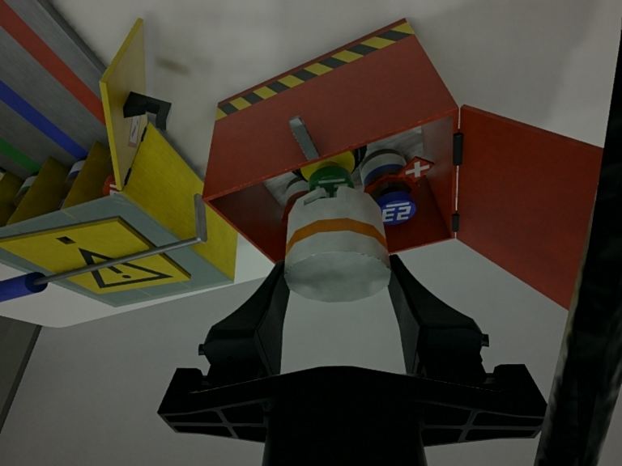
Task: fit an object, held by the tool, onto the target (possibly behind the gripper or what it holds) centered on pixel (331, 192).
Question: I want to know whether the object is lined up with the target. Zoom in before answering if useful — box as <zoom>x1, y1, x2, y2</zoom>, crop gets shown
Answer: <zoom>210, 150, 380, 320</zoom>
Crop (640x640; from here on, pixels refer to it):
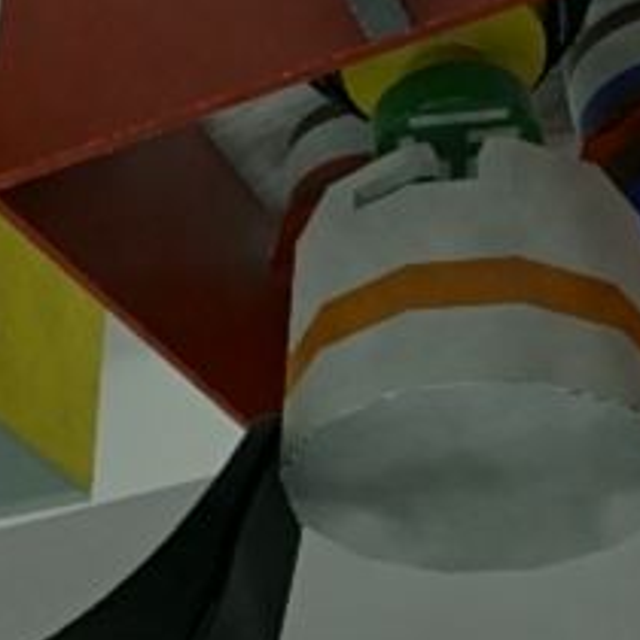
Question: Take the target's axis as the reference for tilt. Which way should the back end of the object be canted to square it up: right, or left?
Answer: It should be canted right.
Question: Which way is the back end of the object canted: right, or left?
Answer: It's canted left.
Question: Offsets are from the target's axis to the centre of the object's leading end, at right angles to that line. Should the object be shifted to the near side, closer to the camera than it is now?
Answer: Yes
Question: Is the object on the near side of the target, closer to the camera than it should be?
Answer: No
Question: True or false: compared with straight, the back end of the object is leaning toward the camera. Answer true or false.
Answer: true
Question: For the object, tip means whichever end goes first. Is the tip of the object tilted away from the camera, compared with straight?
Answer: Yes
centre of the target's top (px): (458, 159)
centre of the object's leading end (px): (469, 259)
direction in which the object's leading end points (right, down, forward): [0.01, -0.80, 0.61]
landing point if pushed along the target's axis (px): (456, 176)
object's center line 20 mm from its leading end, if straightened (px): (483, 350)
